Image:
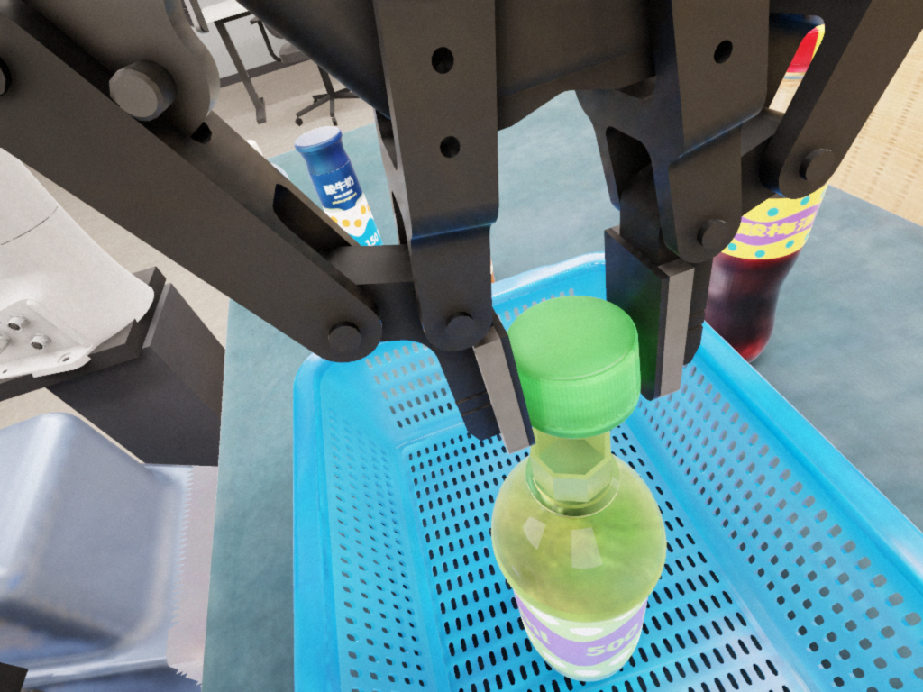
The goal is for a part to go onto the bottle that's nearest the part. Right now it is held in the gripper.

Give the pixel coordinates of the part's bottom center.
(573, 388)
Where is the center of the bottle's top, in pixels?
(570, 442)
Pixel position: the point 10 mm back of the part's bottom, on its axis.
(570, 359)
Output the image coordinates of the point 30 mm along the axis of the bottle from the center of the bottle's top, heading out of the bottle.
(566, 380)
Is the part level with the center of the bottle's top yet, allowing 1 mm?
No
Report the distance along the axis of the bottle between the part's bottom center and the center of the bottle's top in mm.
32.1 mm
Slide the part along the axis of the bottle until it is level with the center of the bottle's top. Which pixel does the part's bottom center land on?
(576, 455)
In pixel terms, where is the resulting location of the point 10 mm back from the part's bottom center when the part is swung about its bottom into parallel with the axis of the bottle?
(572, 361)
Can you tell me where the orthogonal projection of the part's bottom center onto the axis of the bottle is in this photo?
(566, 375)
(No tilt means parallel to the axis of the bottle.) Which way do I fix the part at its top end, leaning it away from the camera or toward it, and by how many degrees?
Toward the camera, 3°
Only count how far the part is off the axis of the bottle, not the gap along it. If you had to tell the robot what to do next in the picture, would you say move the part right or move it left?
I'd say move it left.
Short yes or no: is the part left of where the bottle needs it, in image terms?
No
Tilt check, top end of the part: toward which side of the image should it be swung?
Right
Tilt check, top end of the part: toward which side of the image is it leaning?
Left
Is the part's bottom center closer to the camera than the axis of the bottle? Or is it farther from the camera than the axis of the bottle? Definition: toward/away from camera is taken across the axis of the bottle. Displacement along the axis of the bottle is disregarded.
Closer
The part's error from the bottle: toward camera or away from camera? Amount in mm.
Toward camera, 4.2 mm.
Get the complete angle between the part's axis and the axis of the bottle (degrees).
4
